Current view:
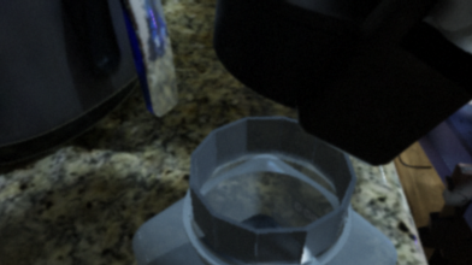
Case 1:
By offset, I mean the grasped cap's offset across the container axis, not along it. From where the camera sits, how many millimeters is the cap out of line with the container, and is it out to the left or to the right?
11.0 mm, to the right
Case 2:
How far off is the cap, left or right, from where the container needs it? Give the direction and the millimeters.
11.0 mm right
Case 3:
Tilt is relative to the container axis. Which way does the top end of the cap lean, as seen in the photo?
Right
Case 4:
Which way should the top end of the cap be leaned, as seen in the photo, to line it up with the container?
Left
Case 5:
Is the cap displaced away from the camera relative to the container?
Yes
